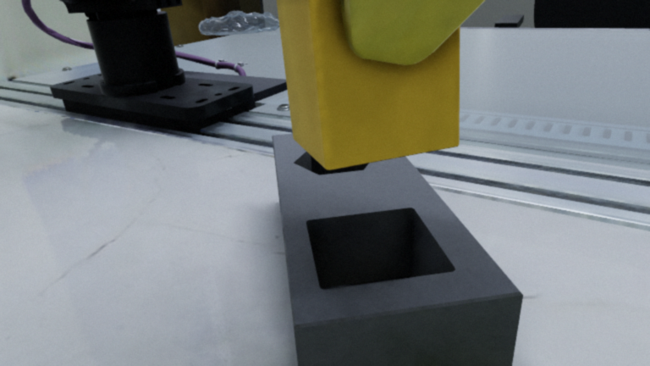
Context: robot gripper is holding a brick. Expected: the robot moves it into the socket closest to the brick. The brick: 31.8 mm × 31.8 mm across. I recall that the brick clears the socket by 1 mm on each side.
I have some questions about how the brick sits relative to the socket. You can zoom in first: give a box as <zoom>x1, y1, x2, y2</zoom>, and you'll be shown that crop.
<zoom>190, 6, 550, 366</zoom>
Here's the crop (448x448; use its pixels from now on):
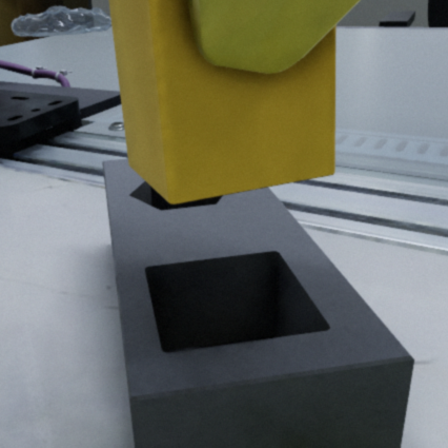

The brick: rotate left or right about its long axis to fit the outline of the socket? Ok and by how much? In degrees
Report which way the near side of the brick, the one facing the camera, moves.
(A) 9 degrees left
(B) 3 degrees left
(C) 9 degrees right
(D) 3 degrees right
A

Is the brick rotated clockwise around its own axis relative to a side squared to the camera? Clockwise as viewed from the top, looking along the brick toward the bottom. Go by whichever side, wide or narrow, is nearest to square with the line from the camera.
No

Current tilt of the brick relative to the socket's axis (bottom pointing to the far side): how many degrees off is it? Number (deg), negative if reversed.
-5

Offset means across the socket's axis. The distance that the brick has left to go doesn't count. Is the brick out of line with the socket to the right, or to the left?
left

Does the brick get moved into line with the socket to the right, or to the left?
right

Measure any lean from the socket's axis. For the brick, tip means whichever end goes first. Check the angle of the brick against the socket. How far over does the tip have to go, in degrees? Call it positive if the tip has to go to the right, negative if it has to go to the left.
-2°

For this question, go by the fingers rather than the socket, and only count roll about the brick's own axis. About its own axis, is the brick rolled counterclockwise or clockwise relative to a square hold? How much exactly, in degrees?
Counterclockwise, 10 degrees
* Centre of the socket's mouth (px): (228, 294)
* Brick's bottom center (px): (222, 169)
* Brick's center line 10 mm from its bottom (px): (219, 119)
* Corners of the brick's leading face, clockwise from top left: (127, 165), (260, 143), (337, 174), (170, 205)
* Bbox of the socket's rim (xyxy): [144, 250, 332, 353]
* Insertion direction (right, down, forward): [0.06, 0.90, 0.42]
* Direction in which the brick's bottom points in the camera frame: [0.09, 0.94, 0.34]
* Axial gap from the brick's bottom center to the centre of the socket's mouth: 29 mm
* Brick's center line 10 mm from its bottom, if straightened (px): (221, 120)
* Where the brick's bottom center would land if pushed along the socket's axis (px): (225, 294)
